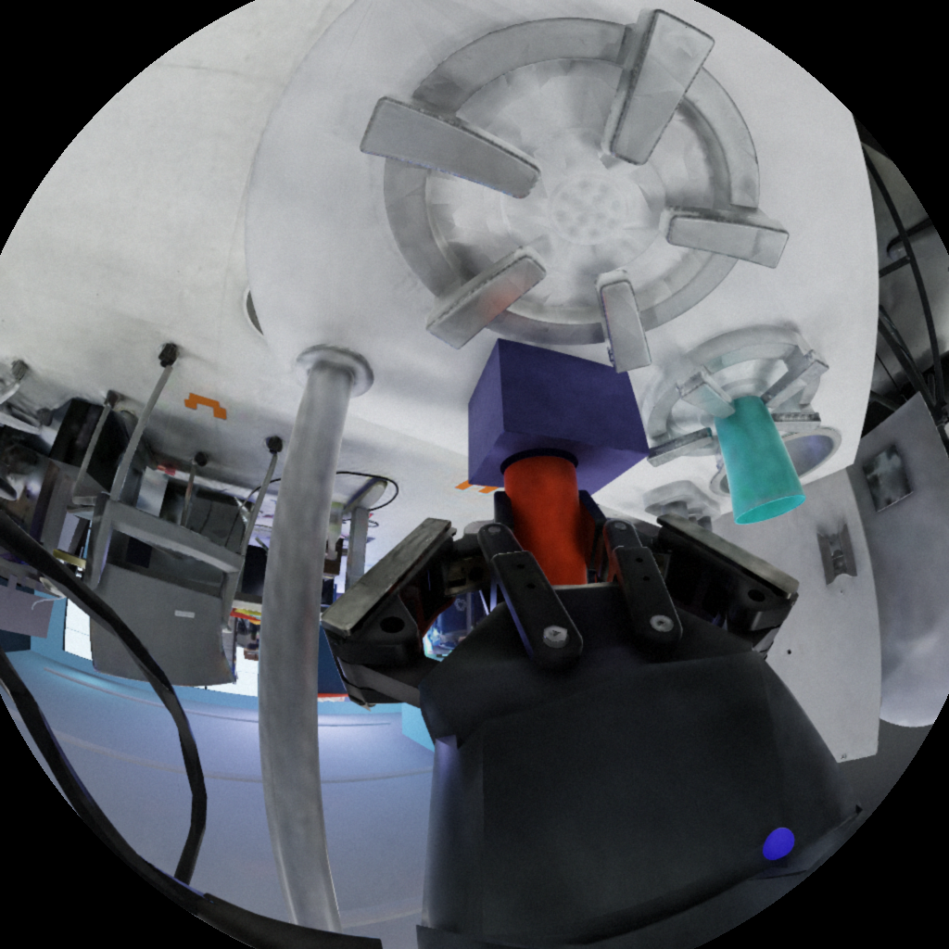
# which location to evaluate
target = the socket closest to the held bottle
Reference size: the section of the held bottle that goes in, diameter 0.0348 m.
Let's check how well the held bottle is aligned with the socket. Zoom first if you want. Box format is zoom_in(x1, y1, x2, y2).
zoom_in(470, 430, 650, 610)
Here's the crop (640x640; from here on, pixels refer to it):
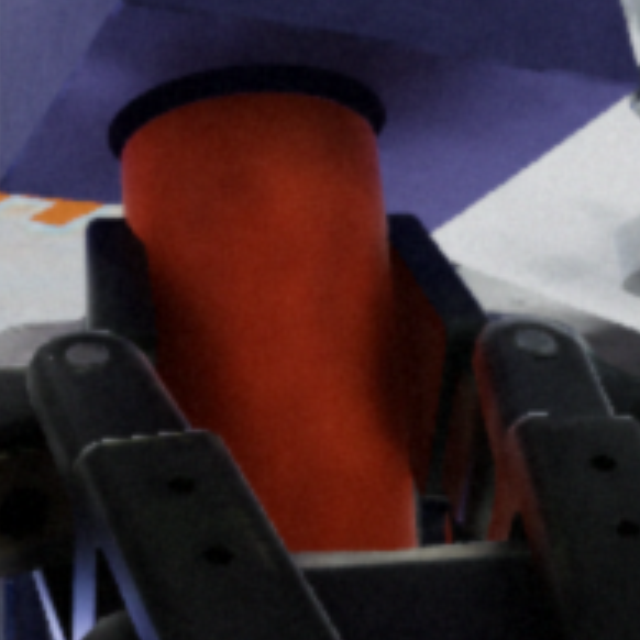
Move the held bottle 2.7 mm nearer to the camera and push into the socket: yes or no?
Yes. It's already straight, so go ahead.
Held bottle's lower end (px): [248, 146]
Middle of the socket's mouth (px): [247, 132]
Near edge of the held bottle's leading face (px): [242, 88]
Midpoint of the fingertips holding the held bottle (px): [248, 279]
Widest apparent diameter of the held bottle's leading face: 254 px
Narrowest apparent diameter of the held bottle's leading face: 107 px
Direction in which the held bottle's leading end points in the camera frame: [0.00, -0.91, 0.41]
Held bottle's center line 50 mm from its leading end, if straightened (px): [276, 517]
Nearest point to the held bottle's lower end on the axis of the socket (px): [248, 138]
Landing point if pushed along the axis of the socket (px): [247, 140]
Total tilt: 0°
